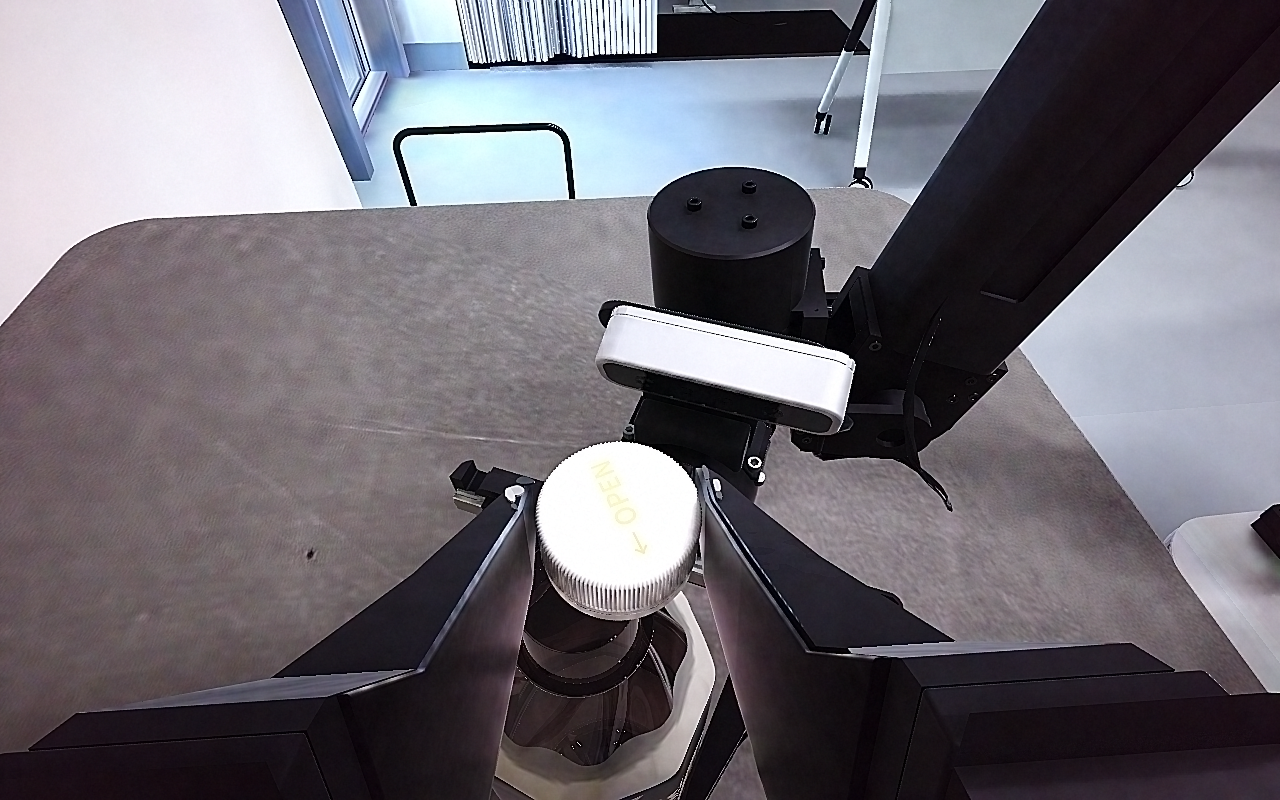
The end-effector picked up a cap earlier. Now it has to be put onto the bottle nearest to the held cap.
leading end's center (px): (619, 545)
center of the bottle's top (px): (576, 589)
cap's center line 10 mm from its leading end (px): (619, 521)
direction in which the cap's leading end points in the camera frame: [-0.02, 0.63, 0.78]
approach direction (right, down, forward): [-0.01, 0.67, 0.74]
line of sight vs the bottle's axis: 26°
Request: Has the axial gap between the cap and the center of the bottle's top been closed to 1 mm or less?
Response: no
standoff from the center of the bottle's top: 5.2 mm
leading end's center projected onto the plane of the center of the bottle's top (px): (619, 558)
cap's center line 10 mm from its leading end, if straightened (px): (618, 518)
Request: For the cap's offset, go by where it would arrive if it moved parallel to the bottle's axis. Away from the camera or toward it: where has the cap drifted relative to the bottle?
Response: Away from it
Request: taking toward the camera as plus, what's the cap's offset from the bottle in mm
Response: -5.7 mm
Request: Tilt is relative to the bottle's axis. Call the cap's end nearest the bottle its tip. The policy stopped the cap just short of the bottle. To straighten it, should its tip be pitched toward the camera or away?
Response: Its tip should be pitched toward the camera.
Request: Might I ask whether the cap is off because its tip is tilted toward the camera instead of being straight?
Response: No
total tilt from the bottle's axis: 3°
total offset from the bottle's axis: 10.8 mm
